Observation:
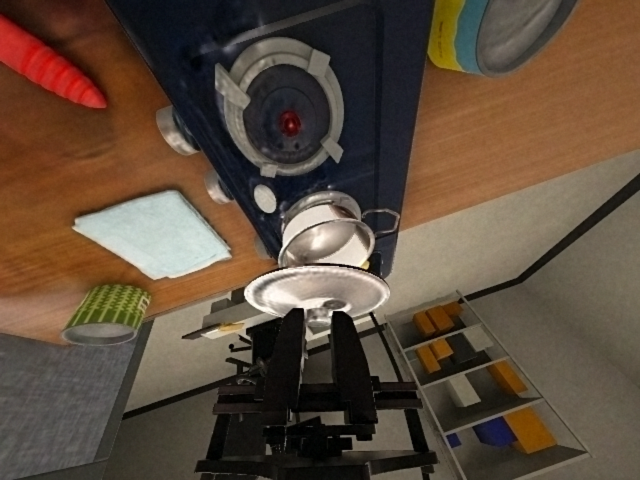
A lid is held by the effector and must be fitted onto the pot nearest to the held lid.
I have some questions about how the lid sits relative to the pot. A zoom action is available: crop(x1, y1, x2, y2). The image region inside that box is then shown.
crop(130, 110, 420, 400)
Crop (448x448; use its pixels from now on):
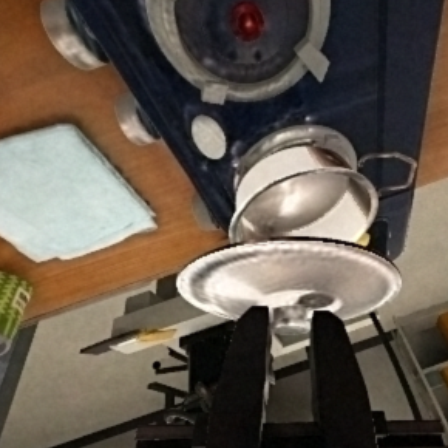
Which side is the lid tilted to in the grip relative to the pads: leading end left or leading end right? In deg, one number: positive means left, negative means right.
0
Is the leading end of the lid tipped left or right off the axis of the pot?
right
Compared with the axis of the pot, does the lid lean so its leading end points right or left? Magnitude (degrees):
right, 14 degrees
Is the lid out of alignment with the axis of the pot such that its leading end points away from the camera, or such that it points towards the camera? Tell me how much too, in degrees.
towards, 3 degrees
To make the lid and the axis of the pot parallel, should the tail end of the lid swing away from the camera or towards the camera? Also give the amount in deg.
towards, 3 degrees
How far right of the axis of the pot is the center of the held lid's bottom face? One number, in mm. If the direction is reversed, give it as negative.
-17.0
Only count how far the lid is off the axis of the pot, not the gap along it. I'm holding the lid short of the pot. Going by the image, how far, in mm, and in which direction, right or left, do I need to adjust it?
17.0 mm, right
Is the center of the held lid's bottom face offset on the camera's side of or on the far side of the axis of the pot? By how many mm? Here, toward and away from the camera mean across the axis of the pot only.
camera's side, 22.2 mm
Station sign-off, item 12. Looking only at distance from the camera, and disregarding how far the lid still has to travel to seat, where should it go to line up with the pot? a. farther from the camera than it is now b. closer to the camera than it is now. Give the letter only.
a
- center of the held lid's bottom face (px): (290, 290)
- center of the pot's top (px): (306, 228)
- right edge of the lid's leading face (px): (402, 283)
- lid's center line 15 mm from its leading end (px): (290, 326)
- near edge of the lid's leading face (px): (263, 235)
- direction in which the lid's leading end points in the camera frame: [-0.01, -0.79, 0.61]
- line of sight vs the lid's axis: 69 degrees
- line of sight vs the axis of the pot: 54 degrees
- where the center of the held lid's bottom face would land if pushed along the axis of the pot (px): (270, 214)
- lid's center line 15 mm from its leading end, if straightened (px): (299, 324)
